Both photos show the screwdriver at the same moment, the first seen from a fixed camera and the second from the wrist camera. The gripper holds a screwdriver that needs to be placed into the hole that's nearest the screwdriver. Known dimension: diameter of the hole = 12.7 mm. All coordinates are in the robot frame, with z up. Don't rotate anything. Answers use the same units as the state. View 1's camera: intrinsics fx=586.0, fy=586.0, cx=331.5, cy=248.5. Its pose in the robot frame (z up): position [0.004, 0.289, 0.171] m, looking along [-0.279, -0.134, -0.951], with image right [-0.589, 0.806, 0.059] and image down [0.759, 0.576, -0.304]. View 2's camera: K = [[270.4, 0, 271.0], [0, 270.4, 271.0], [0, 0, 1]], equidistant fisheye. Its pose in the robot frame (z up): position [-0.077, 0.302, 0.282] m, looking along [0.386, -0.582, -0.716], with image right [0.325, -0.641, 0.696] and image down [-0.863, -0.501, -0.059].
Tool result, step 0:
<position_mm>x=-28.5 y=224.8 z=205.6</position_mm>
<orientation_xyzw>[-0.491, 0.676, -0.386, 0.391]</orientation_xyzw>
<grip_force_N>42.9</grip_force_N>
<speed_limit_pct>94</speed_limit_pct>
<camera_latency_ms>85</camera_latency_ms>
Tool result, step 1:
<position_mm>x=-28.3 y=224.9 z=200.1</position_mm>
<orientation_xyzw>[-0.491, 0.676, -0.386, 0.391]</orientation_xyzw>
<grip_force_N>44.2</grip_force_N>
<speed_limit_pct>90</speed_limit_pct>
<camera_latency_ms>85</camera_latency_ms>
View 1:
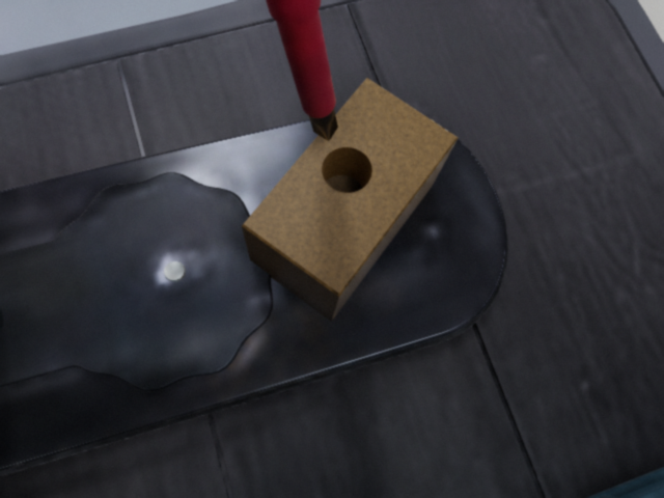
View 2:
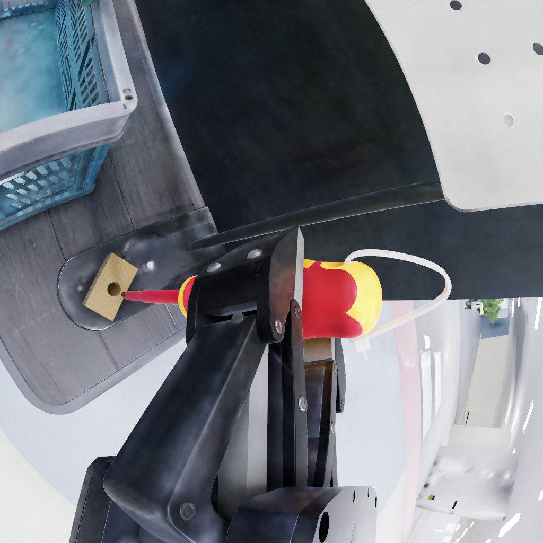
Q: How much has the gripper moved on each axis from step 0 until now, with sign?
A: x=0.2 y=0.1 z=-5.5
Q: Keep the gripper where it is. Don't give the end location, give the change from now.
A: x=0.0 y=0.0 z=0.0
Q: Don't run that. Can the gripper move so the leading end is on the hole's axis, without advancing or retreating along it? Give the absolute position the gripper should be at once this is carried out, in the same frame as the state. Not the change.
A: x=-26.6 y=232.3 z=200.1
